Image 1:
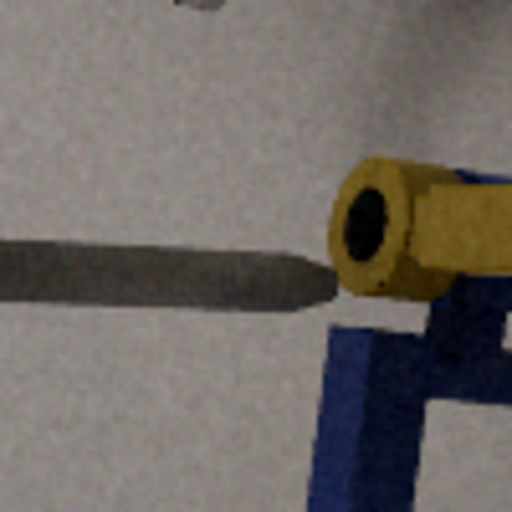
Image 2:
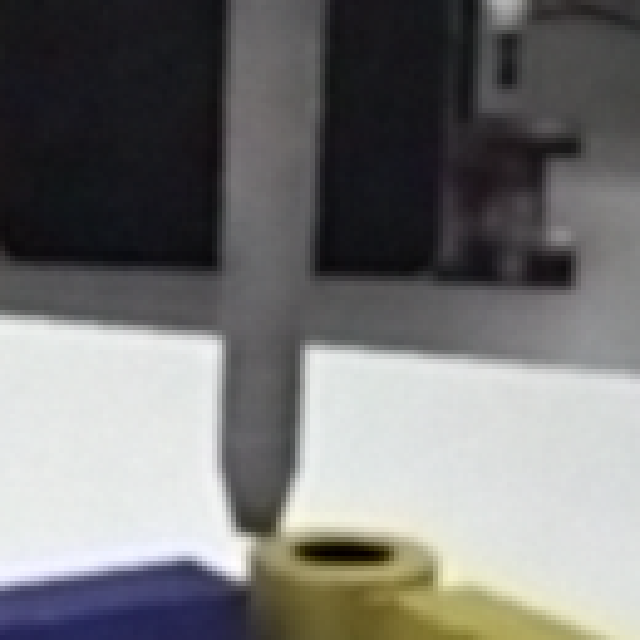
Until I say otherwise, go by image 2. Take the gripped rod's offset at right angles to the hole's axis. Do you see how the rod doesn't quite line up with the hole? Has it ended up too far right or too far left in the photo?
It's ended up too far left.

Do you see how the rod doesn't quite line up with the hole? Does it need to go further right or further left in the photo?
It needs to go further right.

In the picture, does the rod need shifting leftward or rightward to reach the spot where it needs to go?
It needs shifting rightward.

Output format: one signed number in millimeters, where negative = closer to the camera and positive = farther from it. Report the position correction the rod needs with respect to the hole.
1.9

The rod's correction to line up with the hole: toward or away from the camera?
Away

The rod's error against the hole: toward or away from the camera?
Toward

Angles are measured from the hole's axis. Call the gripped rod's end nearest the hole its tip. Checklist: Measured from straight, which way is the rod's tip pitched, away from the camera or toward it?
The tip is pitched 6.4° away from the camera.

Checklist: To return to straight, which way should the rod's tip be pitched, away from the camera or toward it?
The tip should be pitched 6.4° toward the camera.
